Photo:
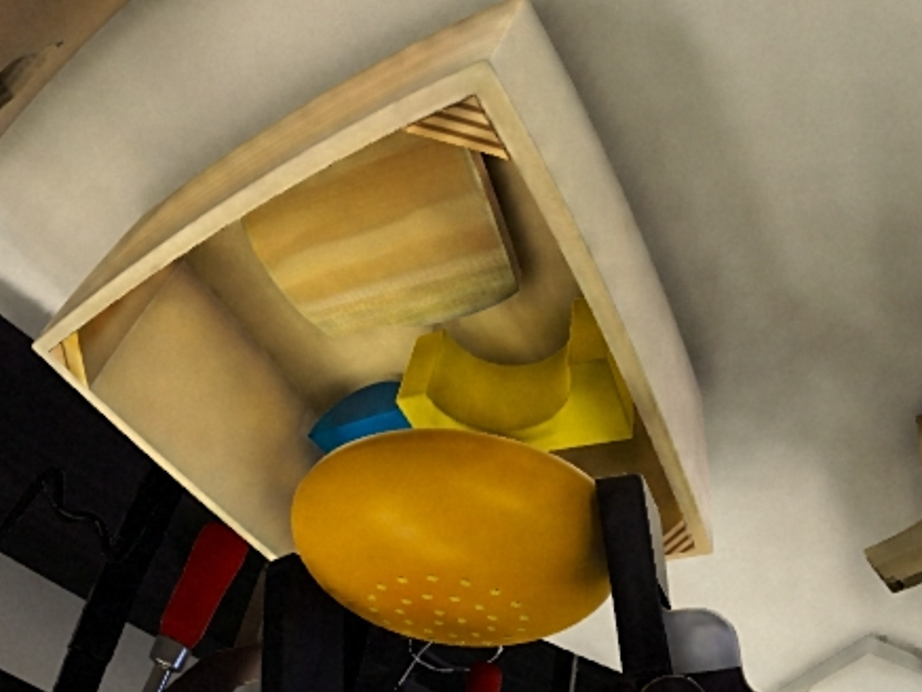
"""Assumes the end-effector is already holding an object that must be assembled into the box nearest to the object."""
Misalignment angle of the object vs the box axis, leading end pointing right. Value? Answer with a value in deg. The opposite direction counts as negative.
-3
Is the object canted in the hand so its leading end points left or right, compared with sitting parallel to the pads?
right
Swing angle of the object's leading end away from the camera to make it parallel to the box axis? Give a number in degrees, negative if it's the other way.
4
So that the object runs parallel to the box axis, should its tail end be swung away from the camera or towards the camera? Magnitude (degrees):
4° towards
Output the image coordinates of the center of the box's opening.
(369, 443)
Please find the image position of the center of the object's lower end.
(460, 527)
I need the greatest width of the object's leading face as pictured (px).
323
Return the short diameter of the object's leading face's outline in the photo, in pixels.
170
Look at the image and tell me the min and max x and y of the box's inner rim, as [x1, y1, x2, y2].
[46, 92, 697, 600]
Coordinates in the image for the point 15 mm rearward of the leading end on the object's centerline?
(451, 589)
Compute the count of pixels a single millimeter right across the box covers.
4.2
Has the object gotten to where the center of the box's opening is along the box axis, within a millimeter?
no
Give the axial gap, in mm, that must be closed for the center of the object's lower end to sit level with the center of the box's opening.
18.6 mm
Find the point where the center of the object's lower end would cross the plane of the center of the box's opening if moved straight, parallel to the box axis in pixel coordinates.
(473, 462)
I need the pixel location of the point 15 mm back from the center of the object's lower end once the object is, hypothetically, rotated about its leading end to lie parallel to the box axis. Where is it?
(448, 586)
